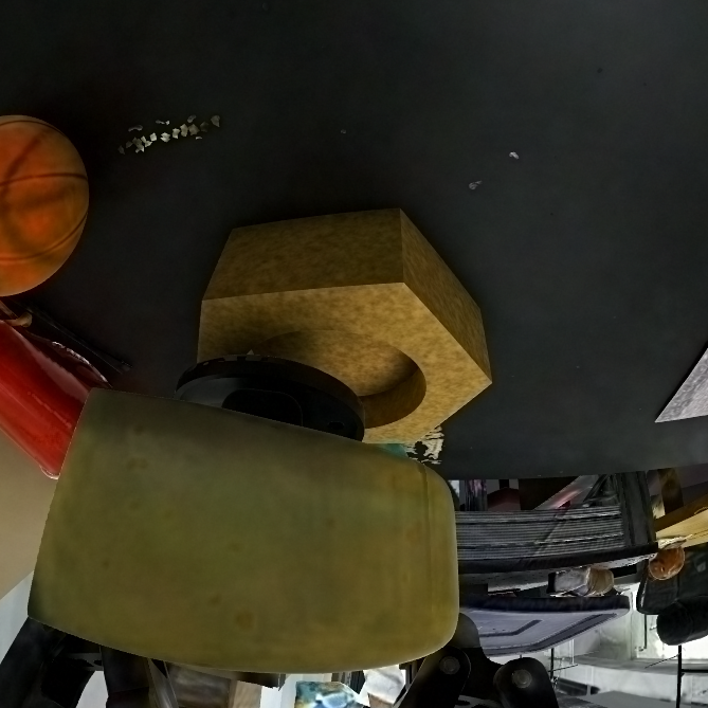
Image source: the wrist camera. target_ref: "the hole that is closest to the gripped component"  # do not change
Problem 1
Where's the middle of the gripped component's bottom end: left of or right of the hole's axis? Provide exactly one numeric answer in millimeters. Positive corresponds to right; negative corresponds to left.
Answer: -22

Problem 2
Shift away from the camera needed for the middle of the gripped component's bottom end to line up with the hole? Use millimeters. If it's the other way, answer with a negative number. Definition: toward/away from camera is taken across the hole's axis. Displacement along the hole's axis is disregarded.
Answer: 1

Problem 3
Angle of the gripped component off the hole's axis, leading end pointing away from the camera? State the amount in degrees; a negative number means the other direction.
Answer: 0.7

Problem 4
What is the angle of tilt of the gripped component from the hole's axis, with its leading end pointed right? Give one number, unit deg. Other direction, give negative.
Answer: -1.1

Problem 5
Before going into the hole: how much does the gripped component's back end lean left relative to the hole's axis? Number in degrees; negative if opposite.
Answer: -1.1

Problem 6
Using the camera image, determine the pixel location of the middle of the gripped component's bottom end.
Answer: (269, 410)

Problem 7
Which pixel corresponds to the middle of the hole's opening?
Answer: (332, 389)

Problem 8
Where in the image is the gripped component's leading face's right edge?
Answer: (363, 422)

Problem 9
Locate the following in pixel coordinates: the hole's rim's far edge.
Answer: (321, 428)

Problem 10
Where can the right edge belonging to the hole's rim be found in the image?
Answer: (421, 402)

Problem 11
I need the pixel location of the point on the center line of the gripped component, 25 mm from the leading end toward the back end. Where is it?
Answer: (258, 475)

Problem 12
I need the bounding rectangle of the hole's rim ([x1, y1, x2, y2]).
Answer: [240, 330, 426, 430]

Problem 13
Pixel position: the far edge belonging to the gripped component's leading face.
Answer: (269, 446)

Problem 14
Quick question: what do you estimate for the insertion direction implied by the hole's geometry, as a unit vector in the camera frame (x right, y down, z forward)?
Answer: [0.09, -0.82, 0.56]

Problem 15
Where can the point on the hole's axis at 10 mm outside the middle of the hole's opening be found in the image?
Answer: (329, 412)

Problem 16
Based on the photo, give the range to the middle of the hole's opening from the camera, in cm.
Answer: 15.3 cm

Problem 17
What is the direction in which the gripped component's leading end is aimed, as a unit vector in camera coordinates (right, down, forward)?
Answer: [0.07, -0.82, 0.57]

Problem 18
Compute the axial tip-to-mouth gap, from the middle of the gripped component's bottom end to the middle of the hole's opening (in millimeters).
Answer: 13

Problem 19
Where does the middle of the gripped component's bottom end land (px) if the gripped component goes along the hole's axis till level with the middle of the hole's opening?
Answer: (275, 380)

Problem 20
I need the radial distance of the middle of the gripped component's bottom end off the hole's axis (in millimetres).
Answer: 22
